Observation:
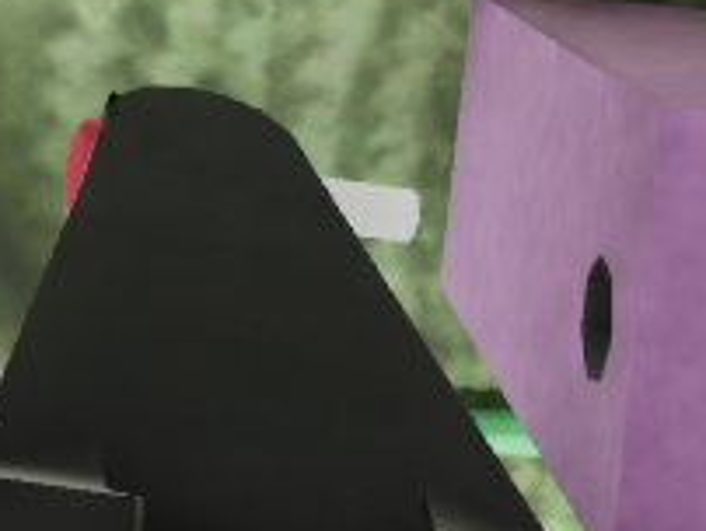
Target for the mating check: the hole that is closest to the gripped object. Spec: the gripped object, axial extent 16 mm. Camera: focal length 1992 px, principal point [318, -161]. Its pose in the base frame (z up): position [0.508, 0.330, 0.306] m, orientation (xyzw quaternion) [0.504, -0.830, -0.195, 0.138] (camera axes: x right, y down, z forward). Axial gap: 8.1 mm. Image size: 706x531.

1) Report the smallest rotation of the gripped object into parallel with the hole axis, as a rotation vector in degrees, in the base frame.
[-6, 4, 9]
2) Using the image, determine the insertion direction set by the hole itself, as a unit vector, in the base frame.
[-0.57, -0.82, 0.00]
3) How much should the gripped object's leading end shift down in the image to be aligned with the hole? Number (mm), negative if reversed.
4
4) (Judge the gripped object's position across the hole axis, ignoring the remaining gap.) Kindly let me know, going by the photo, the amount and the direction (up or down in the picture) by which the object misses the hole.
Up, 4 mm
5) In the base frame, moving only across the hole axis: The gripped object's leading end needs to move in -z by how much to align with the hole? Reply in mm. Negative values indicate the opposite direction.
-4
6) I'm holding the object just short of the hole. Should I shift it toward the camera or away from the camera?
I should shift it toward the camera.
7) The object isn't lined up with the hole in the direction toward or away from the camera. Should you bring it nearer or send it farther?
Nearer
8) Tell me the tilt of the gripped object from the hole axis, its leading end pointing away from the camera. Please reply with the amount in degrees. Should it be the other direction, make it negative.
12
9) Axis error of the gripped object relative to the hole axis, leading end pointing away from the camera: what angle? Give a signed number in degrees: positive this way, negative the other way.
12
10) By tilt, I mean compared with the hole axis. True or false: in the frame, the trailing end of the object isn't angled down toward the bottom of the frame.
True
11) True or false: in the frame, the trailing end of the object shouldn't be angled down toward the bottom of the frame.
False
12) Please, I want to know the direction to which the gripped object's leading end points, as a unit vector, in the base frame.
[-0.69, -0.71, -0.13]
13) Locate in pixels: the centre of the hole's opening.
[596, 319]
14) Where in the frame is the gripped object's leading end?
[412, 219]
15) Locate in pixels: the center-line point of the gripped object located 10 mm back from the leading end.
[196, 188]
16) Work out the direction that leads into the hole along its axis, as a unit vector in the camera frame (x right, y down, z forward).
[0.99, 0.11, 0.09]
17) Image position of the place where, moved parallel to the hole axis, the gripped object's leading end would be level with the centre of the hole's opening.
[590, 235]
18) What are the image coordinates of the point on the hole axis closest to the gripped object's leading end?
[413, 303]
